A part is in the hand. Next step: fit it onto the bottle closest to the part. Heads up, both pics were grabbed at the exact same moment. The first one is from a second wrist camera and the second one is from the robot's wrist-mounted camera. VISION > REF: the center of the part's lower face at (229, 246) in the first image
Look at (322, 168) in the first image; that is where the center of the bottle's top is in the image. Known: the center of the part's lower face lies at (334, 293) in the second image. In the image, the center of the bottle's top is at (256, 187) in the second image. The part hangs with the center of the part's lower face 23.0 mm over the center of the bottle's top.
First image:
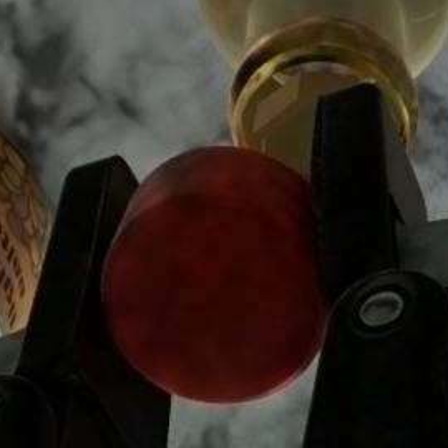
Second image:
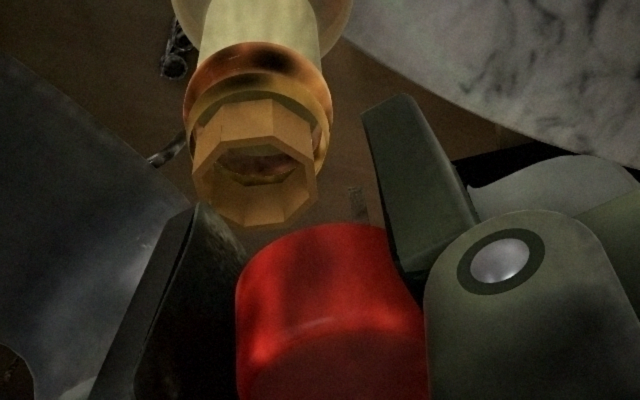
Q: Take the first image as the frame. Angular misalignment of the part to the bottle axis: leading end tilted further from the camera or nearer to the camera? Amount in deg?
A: 1° further
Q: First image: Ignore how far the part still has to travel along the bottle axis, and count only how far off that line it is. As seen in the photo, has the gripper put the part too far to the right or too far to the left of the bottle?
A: It has put it too far to the left.
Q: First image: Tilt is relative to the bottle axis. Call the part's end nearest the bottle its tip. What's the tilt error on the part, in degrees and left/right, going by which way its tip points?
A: 2° right
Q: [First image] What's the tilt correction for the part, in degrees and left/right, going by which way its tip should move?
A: 2° left
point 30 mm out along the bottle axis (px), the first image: (315, 281)
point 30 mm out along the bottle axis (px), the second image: (255, 351)
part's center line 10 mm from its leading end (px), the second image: (346, 362)
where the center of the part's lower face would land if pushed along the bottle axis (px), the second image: (320, 178)
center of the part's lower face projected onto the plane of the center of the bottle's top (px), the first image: (243, 164)
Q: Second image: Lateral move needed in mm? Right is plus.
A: -9.8 mm
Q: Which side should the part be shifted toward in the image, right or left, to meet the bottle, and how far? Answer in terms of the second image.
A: Left, 9.8 mm
